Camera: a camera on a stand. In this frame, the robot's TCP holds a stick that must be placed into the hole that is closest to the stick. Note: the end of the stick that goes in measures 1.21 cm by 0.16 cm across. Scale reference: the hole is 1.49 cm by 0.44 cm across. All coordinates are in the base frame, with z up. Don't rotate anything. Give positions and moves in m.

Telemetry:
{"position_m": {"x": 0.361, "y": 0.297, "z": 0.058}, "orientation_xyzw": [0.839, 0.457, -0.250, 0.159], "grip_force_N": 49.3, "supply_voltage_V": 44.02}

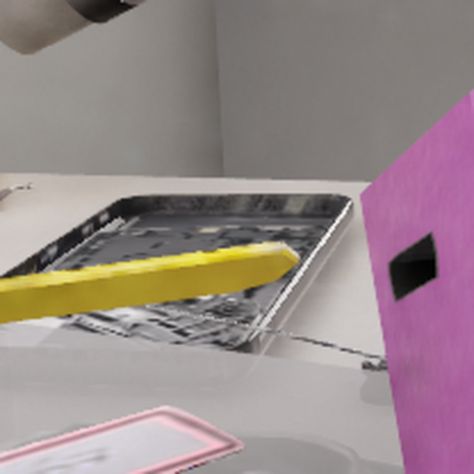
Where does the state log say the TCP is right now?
{"x": 0.361, "y": 0.297, "z": 0.058}
